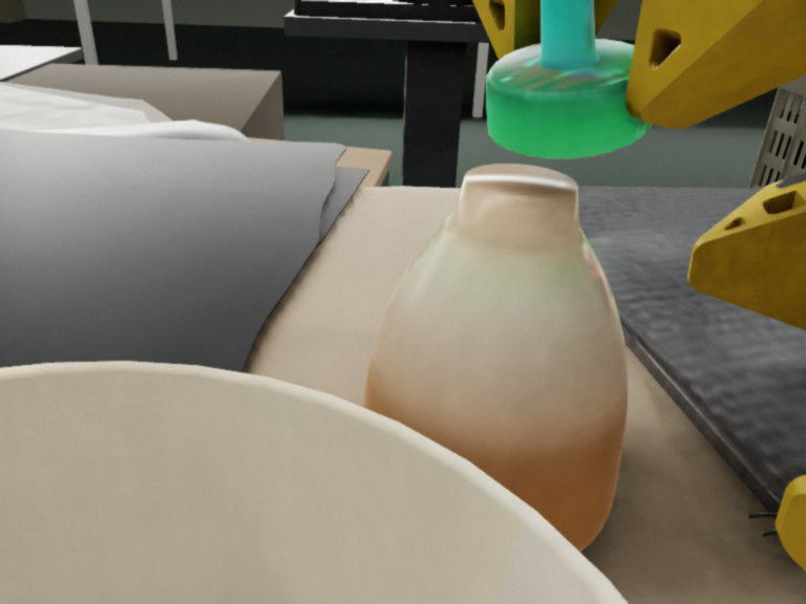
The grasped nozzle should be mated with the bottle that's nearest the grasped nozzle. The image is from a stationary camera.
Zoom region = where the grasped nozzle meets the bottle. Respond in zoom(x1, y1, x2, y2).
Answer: zoom(400, 0, 780, 380)
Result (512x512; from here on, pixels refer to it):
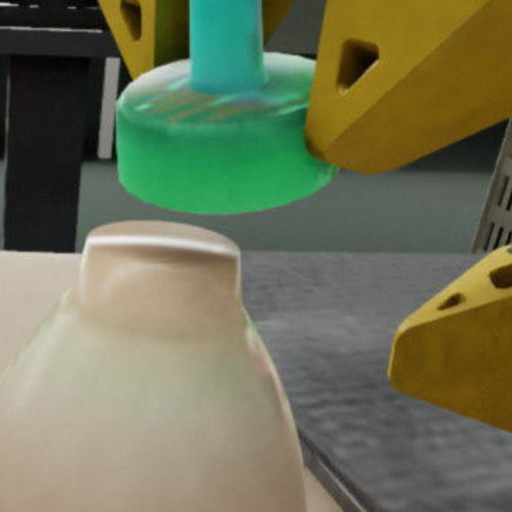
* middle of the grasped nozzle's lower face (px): (226, 168)
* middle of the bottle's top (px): (162, 243)
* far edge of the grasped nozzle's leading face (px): (227, 127)
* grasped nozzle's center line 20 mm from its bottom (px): (228, 28)
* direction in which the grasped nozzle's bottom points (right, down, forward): [0.14, 0.79, 0.60]
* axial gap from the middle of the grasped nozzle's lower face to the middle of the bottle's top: 12.8 mm
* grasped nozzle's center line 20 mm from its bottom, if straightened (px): (249, 22)
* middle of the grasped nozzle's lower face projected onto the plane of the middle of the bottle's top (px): (213, 251)
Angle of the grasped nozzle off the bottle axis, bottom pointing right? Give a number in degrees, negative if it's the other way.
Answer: 8
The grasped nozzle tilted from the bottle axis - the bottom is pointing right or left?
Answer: right
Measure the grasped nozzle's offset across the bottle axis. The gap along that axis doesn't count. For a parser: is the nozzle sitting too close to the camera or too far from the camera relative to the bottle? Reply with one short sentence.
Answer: It is too close to the camera.
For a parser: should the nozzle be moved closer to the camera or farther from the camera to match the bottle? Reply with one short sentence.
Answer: It should be moved farther from the camera.
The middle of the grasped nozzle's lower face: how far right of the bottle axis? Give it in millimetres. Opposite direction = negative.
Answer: 7.9
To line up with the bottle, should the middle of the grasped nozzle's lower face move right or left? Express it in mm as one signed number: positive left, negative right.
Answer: 7.9
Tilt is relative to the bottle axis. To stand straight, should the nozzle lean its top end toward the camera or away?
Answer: away
